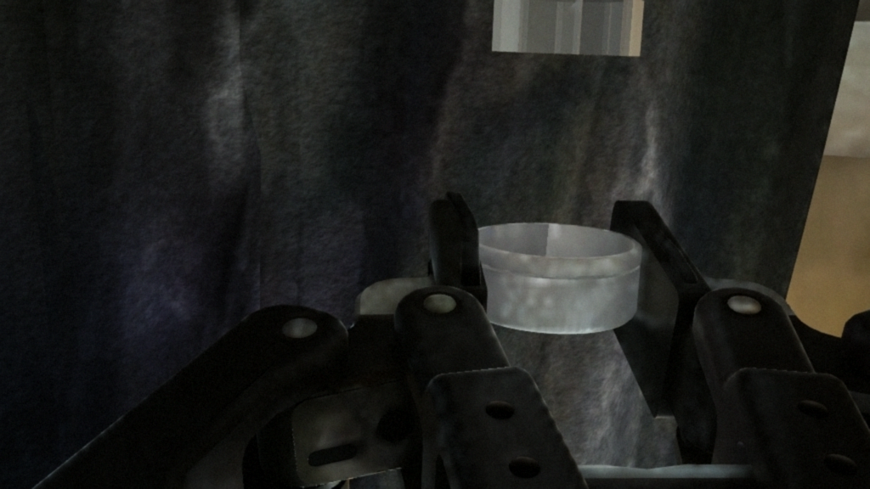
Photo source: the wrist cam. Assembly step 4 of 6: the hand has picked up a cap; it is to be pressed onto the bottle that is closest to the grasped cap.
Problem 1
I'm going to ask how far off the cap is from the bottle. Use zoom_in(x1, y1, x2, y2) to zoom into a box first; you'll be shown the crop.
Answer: zoom_in(340, 0, 800, 460)
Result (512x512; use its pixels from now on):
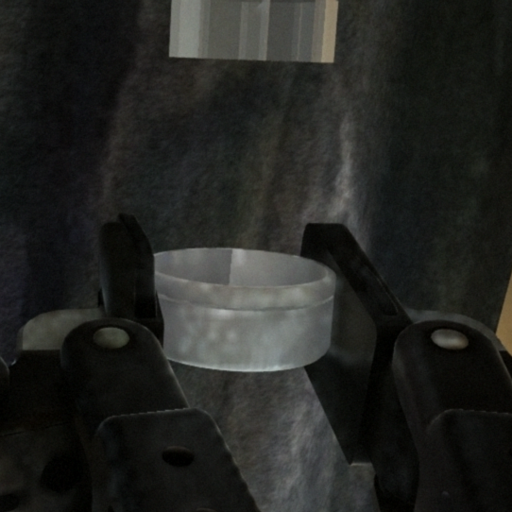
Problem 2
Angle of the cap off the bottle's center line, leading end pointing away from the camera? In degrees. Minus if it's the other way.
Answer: -1
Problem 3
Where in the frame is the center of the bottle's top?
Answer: (251, 60)
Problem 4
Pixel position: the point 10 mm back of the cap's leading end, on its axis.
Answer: (233, 331)
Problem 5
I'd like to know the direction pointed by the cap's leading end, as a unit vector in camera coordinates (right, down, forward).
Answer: [0.03, -0.98, -0.21]
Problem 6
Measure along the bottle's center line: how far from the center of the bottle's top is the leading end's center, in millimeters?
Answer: 29.8 mm
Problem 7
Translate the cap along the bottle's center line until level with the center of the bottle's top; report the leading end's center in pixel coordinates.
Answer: (249, 59)
